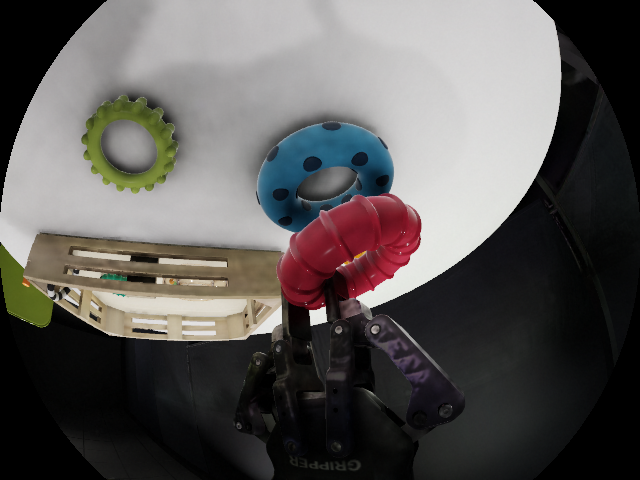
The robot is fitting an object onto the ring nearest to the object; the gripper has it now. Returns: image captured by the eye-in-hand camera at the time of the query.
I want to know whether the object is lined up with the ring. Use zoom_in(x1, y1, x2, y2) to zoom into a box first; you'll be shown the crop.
zoom_in(200, 130, 420, 350)
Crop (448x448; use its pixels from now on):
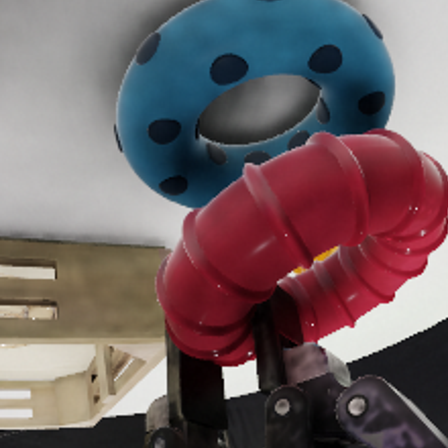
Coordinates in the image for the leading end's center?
(291, 227)
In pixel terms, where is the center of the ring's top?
(271, 146)
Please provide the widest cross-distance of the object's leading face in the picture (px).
249 px
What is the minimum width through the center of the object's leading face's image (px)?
127 px
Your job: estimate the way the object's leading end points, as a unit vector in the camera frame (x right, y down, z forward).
[-0.39, -0.75, 0.54]
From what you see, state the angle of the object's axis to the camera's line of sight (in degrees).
60.8 degrees
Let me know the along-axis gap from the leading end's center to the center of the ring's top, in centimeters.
2.26 cm
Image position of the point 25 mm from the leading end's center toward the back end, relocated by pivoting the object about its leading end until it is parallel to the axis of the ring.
(313, 298)
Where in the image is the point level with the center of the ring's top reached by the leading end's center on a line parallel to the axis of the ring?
(273, 172)
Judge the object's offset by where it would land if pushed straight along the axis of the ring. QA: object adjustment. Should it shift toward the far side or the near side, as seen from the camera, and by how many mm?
Near side, 14.1 mm
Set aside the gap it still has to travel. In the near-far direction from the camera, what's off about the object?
It's too far from the camera.
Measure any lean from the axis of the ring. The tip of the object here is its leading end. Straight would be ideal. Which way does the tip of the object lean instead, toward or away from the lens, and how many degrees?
Away from the lens, 1.8°
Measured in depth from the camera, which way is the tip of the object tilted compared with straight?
Away from the camera
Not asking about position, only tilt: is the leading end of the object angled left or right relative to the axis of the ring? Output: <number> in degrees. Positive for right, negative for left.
-10.9
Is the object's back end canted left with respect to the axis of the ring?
No
